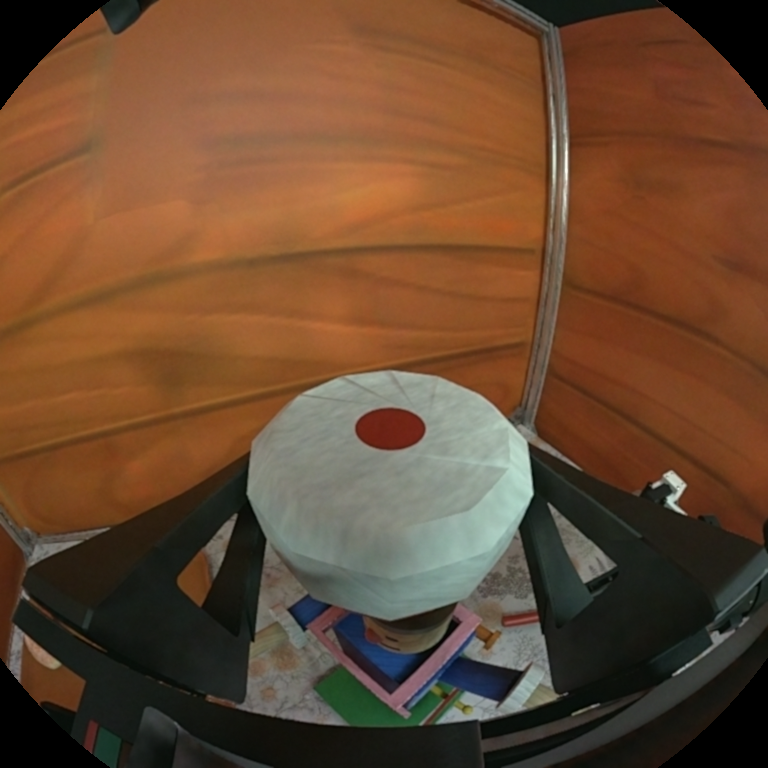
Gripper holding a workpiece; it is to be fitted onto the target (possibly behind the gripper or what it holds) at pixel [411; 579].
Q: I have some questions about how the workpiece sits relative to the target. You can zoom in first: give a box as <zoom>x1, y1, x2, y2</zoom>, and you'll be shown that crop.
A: <zoom>280, 340, 650, 710</zoom>
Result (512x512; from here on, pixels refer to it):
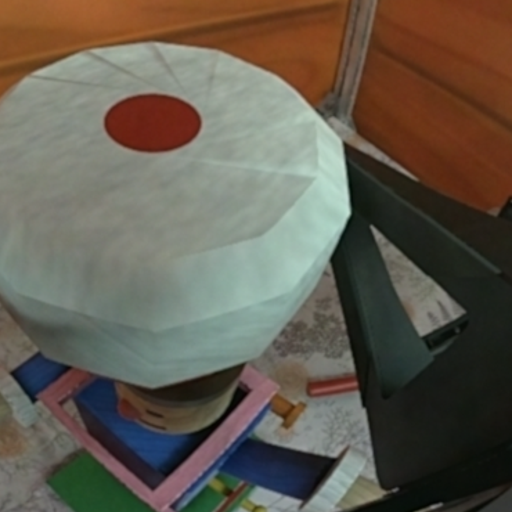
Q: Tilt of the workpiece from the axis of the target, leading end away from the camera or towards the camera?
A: Away
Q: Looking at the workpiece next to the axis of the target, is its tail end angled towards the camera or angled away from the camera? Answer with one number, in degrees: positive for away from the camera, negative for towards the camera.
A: -2
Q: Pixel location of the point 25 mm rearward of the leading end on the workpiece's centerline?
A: (151, 239)
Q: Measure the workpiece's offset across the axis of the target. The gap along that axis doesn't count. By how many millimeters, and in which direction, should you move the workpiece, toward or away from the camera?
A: 1.1 mm away from the camera
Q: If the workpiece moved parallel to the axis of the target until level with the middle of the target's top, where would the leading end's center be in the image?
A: (150, 332)
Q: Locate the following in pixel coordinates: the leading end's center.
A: (150, 293)
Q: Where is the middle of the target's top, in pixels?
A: (181, 331)
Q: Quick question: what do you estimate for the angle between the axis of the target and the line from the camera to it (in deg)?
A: 28
